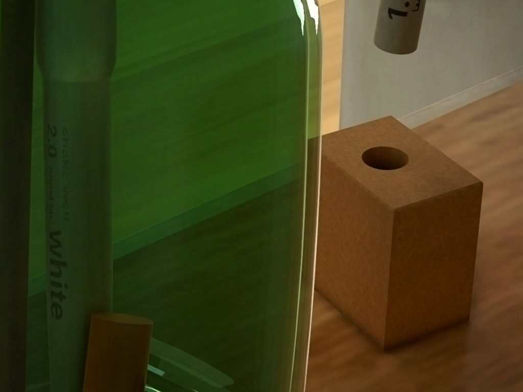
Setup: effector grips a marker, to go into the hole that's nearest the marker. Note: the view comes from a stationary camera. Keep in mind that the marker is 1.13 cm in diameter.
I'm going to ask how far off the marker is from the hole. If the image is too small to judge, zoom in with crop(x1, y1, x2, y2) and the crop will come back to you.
crop(240, 0, 510, 270)
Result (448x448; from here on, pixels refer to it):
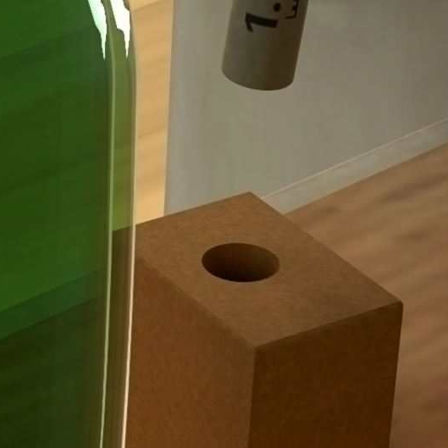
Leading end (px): (257, 73)
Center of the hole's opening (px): (240, 262)
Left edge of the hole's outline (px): (201, 259)
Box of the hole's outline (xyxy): [201, 243, 280, 282]
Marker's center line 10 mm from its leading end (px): (268, 14)
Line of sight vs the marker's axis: 64°
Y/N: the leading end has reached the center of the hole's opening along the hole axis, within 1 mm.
No
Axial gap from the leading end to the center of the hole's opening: 30 mm
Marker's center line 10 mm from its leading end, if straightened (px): (261, 13)
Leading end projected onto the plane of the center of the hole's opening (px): (244, 246)
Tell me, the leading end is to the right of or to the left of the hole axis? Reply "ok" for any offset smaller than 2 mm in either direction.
ok
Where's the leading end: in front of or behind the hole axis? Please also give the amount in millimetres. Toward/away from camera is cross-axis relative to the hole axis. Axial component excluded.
Behind, 5 mm
